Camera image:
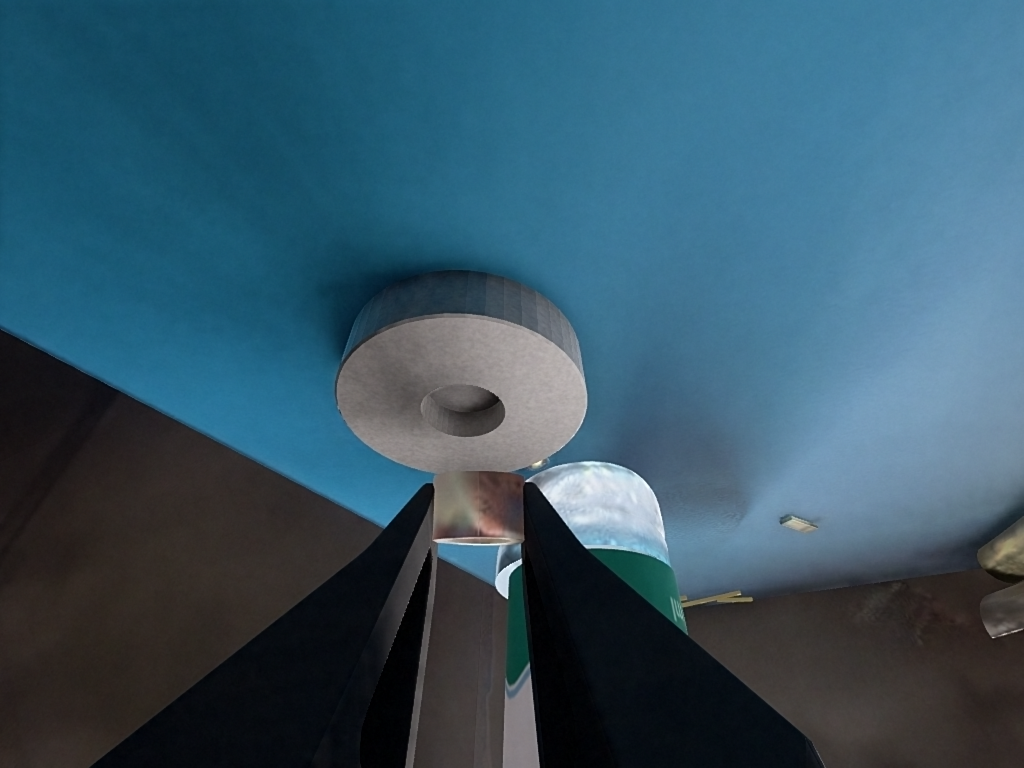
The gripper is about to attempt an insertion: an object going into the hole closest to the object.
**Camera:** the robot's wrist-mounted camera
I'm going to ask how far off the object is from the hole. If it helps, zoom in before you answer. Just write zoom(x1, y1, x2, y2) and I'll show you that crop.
zoom(350, 320, 630, 600)
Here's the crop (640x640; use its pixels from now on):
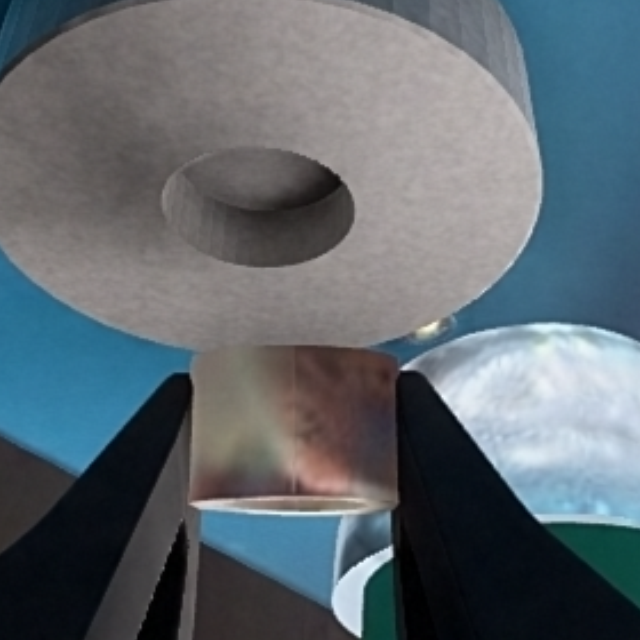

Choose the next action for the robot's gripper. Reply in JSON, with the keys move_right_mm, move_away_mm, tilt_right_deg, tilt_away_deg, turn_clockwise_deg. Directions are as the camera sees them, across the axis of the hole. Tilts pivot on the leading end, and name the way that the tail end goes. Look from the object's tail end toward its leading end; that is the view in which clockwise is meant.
{"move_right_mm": -5.1, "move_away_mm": -0.4, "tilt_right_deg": -2, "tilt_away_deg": -22, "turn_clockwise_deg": 0}
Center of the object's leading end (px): (295, 361)
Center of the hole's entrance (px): (258, 211)
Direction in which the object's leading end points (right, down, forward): [-0.01, -0.94, 0.34]
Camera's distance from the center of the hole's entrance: 12.5 cm
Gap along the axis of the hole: 19.8 mm
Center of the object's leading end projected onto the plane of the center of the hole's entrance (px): (301, 215)
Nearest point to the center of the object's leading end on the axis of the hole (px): (247, 357)
